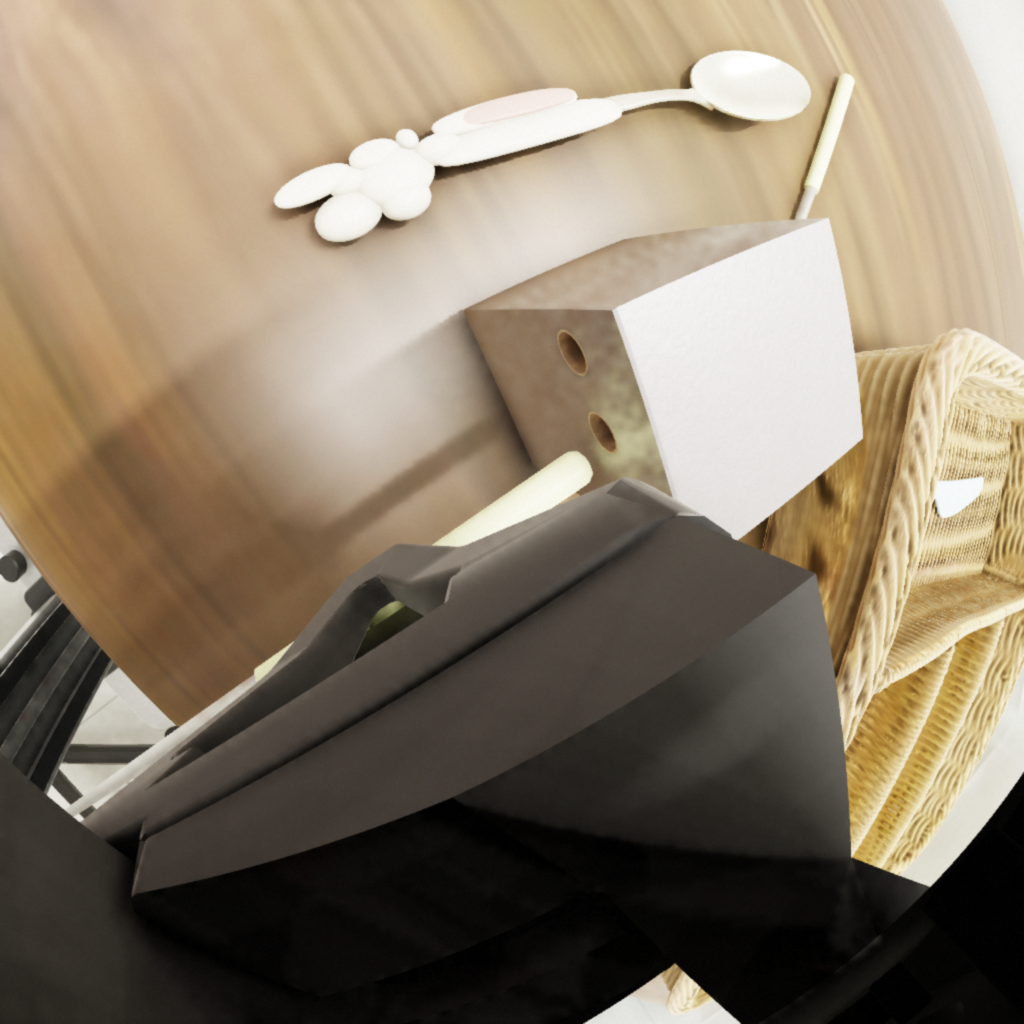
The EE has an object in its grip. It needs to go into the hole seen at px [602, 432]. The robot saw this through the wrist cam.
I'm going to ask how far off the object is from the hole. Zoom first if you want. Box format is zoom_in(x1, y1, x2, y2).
zoom_in(450, 330, 680, 560)
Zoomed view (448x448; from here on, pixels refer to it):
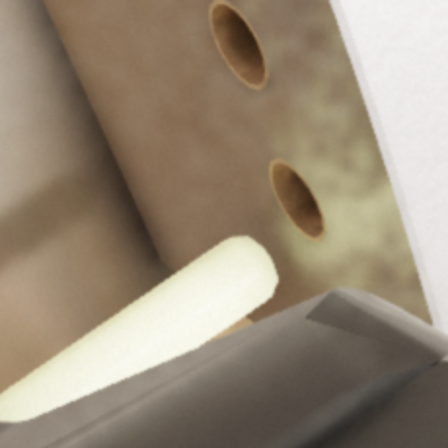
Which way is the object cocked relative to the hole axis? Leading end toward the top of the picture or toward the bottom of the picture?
up
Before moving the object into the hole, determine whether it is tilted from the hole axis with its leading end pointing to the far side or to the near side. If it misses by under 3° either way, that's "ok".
near side
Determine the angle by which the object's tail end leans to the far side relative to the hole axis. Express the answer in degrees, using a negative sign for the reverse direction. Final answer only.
5
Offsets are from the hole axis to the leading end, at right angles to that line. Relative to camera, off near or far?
Far
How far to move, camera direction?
7.9 mm toward the camera.
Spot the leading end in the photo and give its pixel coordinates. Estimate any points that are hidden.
(265, 256)
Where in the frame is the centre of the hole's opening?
(297, 200)
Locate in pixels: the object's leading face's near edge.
(273, 253)
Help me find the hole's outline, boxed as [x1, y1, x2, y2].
[272, 163, 322, 237]
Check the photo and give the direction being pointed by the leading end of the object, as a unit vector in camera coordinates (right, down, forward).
[0.83, -0.56, 0.06]
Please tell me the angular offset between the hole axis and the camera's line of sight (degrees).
68°
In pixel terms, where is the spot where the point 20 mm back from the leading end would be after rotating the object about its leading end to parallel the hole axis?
(95, 358)
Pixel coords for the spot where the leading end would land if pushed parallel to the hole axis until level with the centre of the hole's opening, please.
(288, 243)
